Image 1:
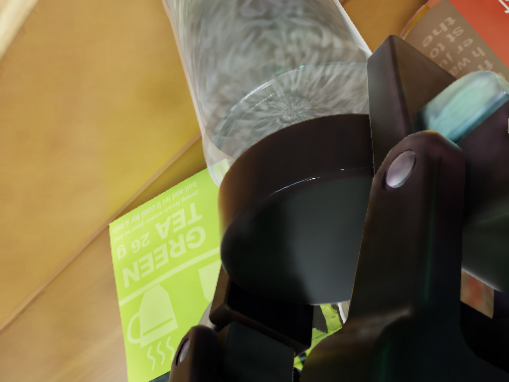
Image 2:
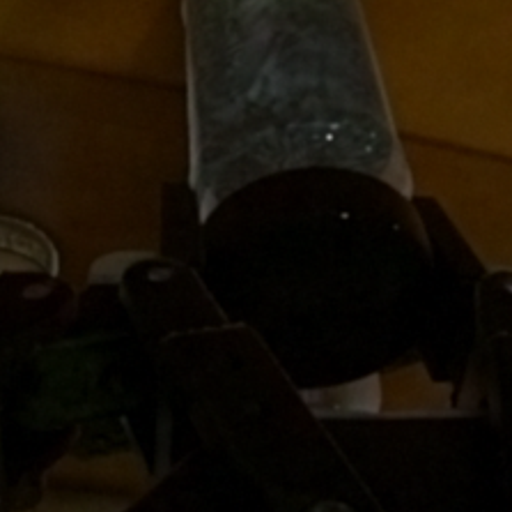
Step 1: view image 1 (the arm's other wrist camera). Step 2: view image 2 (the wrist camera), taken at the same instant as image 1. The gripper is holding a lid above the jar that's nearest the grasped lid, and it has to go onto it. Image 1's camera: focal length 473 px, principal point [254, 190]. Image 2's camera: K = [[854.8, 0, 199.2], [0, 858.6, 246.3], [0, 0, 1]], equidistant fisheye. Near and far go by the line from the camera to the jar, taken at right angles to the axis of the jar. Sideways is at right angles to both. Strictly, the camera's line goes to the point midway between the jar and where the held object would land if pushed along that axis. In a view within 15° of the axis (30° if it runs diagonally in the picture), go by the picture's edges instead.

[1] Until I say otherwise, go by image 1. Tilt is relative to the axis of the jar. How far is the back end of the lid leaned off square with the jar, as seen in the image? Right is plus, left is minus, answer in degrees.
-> -8°
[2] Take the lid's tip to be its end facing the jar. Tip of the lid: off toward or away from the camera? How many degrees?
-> Away, 8°
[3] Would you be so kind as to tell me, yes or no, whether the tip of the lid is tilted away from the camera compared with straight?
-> Yes
